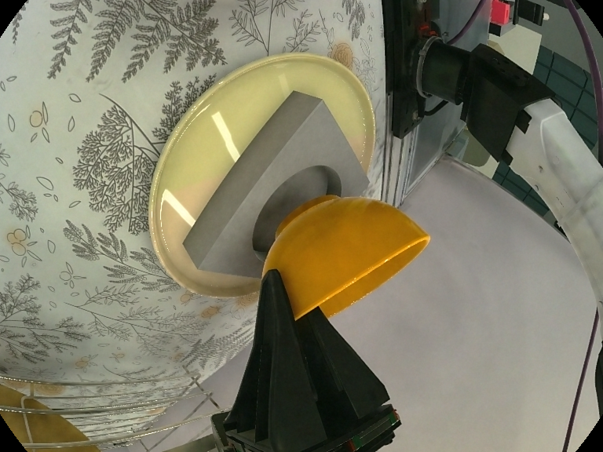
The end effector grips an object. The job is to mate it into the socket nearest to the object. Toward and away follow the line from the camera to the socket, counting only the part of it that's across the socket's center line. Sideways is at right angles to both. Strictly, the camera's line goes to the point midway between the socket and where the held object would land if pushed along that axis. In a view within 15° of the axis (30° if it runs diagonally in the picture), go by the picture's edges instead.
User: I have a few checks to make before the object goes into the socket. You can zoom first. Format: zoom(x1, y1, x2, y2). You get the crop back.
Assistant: zoom(200, 50, 460, 310)
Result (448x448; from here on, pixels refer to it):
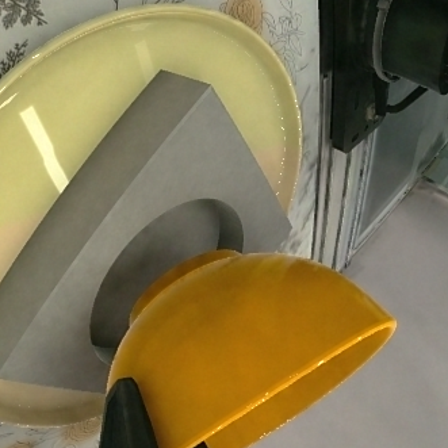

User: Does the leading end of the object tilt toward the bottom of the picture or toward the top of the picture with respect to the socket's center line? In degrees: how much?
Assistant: up, 16°

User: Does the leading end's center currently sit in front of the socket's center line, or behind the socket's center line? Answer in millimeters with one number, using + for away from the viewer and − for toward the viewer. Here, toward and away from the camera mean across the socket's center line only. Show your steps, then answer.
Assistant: Leading end at [189, 296], socket at [175, 290]
Gap along the axis ≈ 10.0 mm
Pushed straight in, it lands at [173, 283]
Its miss has a component of 6.1 px toward the viewer
Scale that way ≈ 1.29 px/mm
Offset = 6.1 / 1.29 = 4.7 mm
So: -4.7

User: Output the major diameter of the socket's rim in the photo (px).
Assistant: 201 px

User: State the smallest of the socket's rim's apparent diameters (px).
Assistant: 110 px

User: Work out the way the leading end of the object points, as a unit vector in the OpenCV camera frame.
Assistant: [-0.48, -0.76, 0.44]

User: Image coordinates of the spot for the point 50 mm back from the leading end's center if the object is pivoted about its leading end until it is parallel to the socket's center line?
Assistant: [285, 374]
